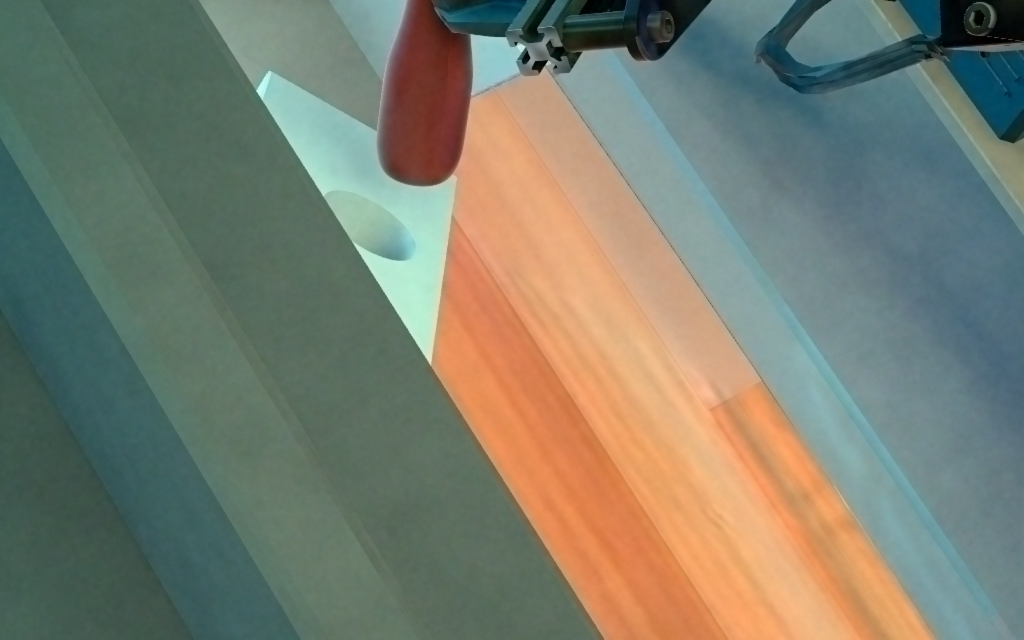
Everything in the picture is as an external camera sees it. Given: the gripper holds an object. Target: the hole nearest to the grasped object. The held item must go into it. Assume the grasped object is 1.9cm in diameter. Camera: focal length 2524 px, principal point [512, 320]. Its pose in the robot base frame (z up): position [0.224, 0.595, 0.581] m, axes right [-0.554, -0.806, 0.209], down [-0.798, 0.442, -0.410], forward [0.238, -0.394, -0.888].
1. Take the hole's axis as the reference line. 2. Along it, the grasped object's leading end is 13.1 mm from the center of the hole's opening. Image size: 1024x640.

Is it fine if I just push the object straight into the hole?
Not yet. Swing the object's rear end 22 degrees to the right and 8 degrees further from the camera, pivoting on its leading end. Move the object 1.9 mm to the left and 8.4 mm nearer to the camera. Then slide it straight in.

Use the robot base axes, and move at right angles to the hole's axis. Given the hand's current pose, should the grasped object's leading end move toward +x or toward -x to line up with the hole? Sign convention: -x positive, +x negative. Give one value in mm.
1.8

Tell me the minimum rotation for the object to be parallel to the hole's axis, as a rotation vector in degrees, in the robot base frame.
[16, -11, -13]

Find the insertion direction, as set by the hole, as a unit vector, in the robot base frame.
[-0.21, 0.59, -0.78]

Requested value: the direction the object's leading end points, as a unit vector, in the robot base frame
[-0.47, 0.28, -0.84]

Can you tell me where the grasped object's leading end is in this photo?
[415, 170]

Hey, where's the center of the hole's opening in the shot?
[369, 225]

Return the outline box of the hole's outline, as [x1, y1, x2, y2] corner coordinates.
[322, 190, 416, 260]

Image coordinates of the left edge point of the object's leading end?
[380, 161]

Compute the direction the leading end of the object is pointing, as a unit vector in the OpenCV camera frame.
[-0.14, 0.84, 0.53]

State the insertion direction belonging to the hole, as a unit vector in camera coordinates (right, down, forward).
[-0.52, 0.75, 0.42]

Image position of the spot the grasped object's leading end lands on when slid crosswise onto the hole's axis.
[400, 178]
